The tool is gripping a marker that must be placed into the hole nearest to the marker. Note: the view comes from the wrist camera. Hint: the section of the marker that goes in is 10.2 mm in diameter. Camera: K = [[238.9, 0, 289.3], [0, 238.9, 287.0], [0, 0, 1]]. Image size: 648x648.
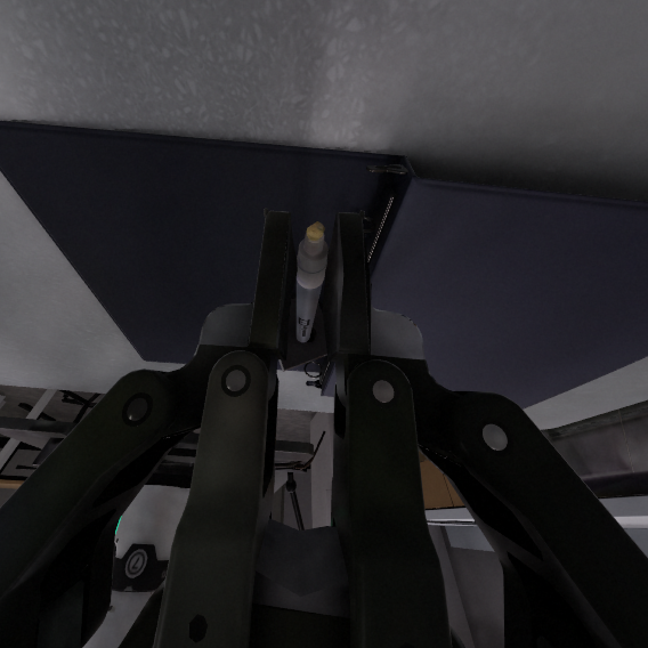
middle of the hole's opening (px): [308, 334]
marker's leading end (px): [303, 335]
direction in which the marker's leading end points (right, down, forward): [0.02, 0.41, 0.91]
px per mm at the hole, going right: 1.3
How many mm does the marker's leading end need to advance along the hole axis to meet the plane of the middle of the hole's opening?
Hard to tell from nearly end-on: probably 0 to 5 mm. A side view would settle it.
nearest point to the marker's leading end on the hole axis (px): [308, 333]
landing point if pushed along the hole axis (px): [302, 336]
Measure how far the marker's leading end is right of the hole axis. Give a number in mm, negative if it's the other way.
-4.6
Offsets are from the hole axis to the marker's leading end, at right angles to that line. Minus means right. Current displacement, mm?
4.6 mm
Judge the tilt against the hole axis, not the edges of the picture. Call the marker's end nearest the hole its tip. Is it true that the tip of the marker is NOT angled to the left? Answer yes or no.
yes
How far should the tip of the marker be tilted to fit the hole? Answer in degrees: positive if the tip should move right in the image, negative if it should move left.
-5°
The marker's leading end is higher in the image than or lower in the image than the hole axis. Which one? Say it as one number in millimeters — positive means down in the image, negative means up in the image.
1.8
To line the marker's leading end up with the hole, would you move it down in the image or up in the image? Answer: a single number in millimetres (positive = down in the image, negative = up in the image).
-1.8
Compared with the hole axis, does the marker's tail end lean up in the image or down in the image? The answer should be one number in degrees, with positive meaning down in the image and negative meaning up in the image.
-2
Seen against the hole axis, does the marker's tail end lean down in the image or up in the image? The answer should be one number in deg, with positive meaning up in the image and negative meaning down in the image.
2
